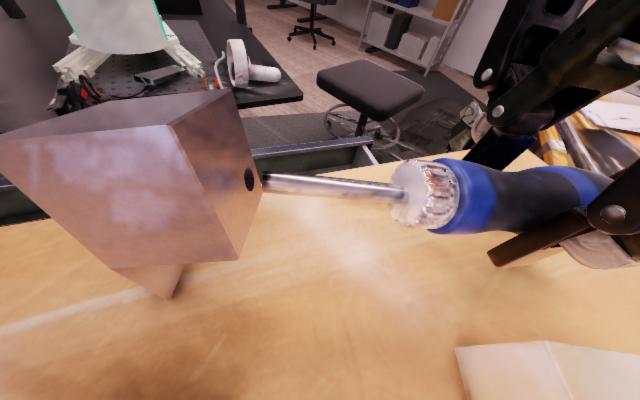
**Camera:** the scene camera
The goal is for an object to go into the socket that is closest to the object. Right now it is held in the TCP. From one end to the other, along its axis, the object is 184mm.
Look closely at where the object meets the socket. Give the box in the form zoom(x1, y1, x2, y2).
zoom(210, 150, 350, 290)
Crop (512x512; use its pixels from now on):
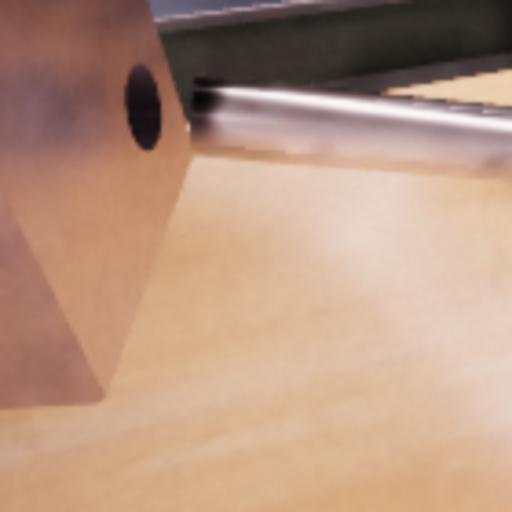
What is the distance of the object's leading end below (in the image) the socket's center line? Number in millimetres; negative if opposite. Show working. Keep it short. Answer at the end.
Leading end at (191, 115), socket at (144, 107)
Gap along the axis ≈ 5.6 mm
Pushed straight in, it lands at (134, 120)
Its miss has a component of 11.7 px toward the bottom of the picture
Scale that way ≈ 10.32 px/mm
Offset = 11.7 / 10.32 = 1.1 mm
=> 1.1
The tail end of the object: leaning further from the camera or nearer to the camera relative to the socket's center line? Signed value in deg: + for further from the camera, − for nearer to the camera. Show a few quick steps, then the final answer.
If it were straight, the object would be seen about 72° from end-on
It's seen about 89° from end-on
Its tail end leans 89 - 72 = 17° further from the camera, so its leading end points nearer to the camera
=> 17
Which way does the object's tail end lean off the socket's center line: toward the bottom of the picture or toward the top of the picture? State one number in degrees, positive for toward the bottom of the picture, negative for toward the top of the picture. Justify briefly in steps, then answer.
Leading end at (191, 115)
30 mm back along its center line: (487, 140)
If it were straight, that would be at (506, 89)
The difference has a component of 52.8 px toward the bottom of the picture
At about 10.13 px/mm, that's 52.8 / 10.13 = 5.2 mm
Its tail end leans asin(5.2 / 30) = 10° that way, so its leading end points toward the top of the picture
=> 10
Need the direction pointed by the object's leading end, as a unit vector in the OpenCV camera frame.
[-0.97, -0.07, -0.24]
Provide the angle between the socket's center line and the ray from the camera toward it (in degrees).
69°
